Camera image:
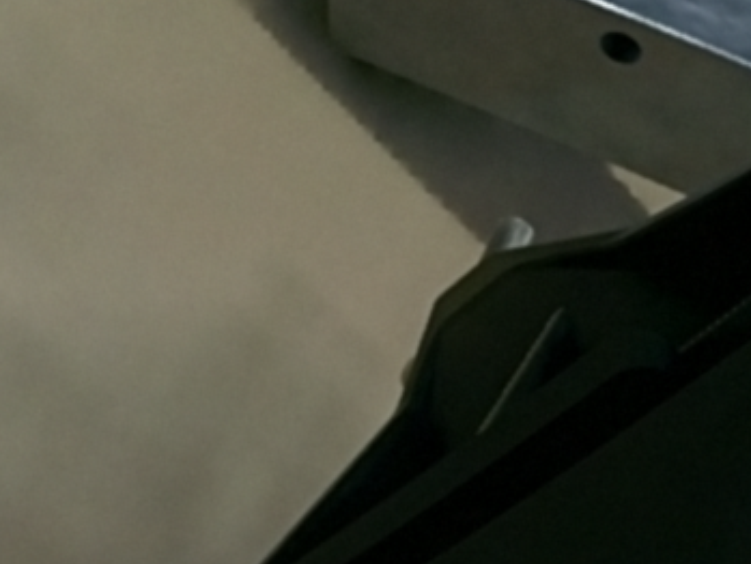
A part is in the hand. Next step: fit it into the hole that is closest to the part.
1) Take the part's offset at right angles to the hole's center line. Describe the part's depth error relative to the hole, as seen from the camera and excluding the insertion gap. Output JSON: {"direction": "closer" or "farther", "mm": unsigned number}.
{"direction": "farther", "mm": 5.8}
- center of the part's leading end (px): [518, 225]
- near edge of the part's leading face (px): [522, 217]
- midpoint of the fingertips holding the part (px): [488, 292]
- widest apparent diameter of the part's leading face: 38 px
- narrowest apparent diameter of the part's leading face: 19 px
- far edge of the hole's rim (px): [614, 60]
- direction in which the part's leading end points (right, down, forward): [0.43, -0.75, 0.50]
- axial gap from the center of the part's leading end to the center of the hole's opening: 31.8 mm
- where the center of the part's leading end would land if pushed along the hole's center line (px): [596, 62]
